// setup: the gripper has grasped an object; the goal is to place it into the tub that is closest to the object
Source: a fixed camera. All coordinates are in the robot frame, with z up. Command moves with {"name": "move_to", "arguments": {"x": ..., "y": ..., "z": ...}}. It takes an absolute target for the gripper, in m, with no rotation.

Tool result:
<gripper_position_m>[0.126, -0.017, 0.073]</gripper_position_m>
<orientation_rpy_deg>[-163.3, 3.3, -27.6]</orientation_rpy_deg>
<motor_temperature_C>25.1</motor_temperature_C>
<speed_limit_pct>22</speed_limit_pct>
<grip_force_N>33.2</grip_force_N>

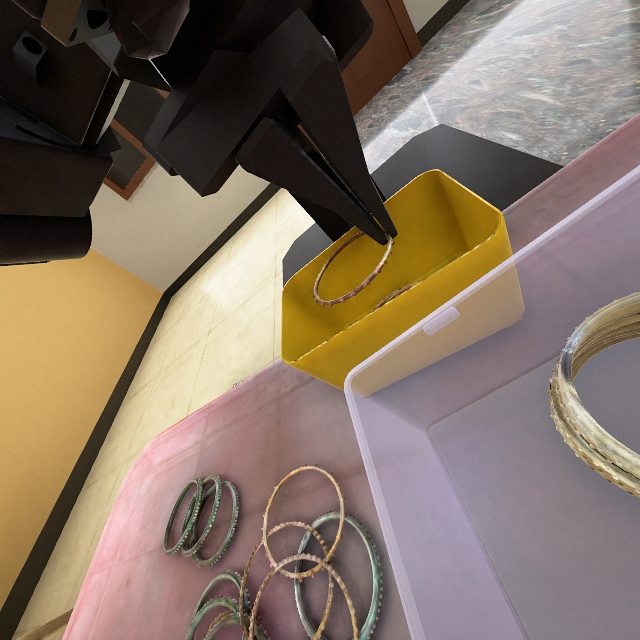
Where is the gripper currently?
[0.126, -0.017, 0.073]
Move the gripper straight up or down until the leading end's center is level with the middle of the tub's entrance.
{"name": "move_to", "arguments": {"x": 0.126, "y": -0.017, "z": 0.070}}
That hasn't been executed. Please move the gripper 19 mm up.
{"name": "move_to", "arguments": {"x": 0.126, "y": -0.017, "z": 0.092}}
